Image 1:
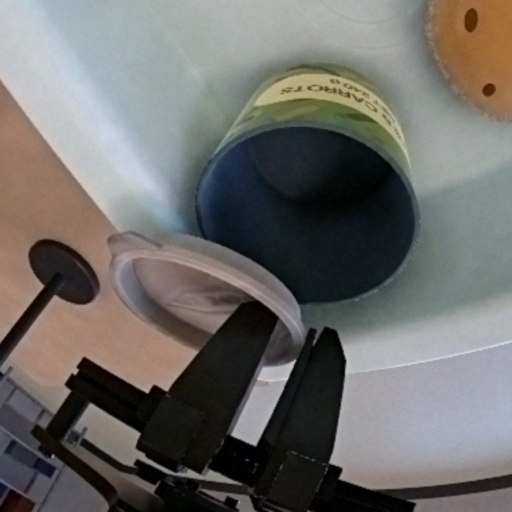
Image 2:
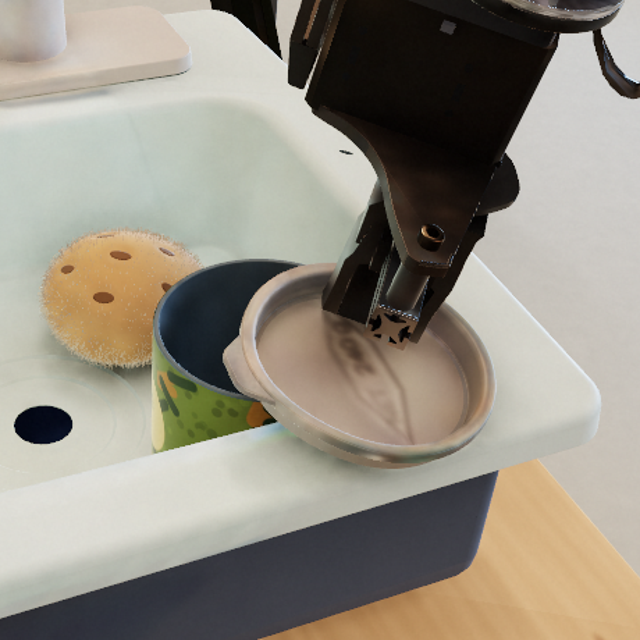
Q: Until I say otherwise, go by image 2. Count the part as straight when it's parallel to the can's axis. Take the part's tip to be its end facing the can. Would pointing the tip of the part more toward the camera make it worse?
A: No

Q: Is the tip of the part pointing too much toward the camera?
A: No

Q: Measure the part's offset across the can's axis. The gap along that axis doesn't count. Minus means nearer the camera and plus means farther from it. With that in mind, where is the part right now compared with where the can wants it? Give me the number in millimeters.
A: -26 mm

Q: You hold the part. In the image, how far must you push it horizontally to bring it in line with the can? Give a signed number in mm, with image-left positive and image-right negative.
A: +25 mm

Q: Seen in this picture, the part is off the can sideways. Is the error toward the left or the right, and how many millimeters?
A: Toward the right, 25 mm

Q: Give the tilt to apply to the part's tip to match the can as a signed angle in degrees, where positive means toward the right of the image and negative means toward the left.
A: +12°

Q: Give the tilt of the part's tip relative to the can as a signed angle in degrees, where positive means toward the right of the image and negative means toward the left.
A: -12°
